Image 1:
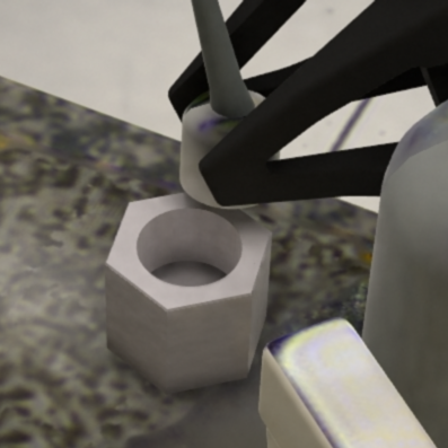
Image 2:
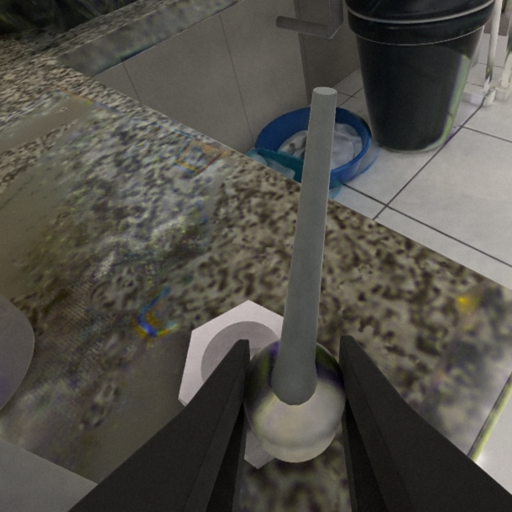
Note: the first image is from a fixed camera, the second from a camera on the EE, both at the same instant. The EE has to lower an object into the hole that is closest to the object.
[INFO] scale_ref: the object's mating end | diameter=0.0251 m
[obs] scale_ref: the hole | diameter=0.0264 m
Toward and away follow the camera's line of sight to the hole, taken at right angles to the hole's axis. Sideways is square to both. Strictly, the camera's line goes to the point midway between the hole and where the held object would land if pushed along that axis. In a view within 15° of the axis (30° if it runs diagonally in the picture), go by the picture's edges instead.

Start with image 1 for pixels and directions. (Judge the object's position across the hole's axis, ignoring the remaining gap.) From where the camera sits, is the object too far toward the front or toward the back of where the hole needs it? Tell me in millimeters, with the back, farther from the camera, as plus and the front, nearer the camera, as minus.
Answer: +20.8 mm
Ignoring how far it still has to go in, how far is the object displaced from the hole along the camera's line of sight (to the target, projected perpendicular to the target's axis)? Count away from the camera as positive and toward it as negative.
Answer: +20.8 mm
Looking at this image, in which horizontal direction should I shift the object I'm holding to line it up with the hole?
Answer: To the left.
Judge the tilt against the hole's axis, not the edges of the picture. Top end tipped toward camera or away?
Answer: away
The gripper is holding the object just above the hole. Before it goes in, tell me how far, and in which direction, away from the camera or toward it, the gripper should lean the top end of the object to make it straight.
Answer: 9 degrees, toward the camera
